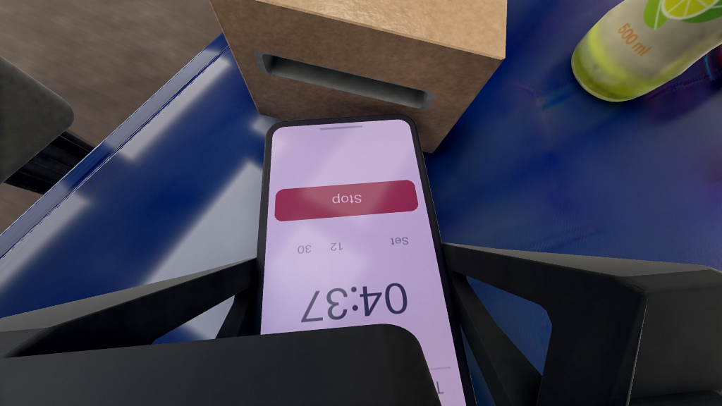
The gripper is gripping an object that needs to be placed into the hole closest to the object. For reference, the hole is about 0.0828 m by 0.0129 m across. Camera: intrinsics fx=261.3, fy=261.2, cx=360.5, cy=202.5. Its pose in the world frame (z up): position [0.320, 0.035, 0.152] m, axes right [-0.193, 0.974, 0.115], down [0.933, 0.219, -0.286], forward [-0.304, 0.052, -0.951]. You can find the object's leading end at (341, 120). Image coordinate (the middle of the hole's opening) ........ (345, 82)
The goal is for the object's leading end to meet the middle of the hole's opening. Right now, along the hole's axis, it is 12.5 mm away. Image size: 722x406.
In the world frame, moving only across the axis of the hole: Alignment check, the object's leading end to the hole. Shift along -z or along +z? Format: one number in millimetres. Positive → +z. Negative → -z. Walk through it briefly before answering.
Move right ≈ -2.9 mm, along [0.00, 0.99, -0.11]
Move to the far side ≈ -14.3 mm, along [0.00, -0.11, -0.99]
z: -2.9 × -0.11 + -14.3 × -0.99 = 14.5 mm
Answer: 14.5

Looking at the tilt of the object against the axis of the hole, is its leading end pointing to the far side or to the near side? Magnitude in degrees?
9 deg to the far side

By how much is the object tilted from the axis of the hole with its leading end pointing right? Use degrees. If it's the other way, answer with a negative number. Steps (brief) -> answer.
Leading end at (341, 120)
50 mm back along its center line: (347, 205)
If it were straight, that would be at (318, 207)
The difference has a component of 26.1 px right
At about 2.12 px/mm, that's 26.1 / 2.12 = 12.3 mm
Its tail end leans asin(12.3 / 50) = 14° that way, so its leading end points left
Answer: -14

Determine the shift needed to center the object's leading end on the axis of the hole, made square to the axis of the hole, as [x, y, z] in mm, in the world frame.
[0.0, -1.3, 14.5]

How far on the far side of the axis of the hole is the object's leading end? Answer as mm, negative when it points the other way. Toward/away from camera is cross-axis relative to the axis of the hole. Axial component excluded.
14.3

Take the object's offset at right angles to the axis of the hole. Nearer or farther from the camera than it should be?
farther

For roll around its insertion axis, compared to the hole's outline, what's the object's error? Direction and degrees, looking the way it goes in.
Counterclockwise 6°

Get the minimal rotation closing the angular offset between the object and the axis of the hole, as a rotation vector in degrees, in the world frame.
[0, 7, -15]

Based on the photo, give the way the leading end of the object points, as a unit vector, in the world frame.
[-0.96, -0.26, -0.13]

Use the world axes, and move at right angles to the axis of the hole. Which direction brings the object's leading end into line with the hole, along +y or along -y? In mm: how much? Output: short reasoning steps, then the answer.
Move right ≈ -2.9 mm, along [0.00, 0.99, -0.11]
Move to the far side ≈ -14.3 mm, along [0.00, -0.11, -0.99]
y: -2.9 × 0.99 + -14.3 × -0.11 = -1.3 mm
Answer: 1.3 mm -y

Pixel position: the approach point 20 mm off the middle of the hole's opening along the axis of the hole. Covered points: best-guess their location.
(336, 115)

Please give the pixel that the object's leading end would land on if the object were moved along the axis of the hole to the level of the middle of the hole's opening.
(346, 102)
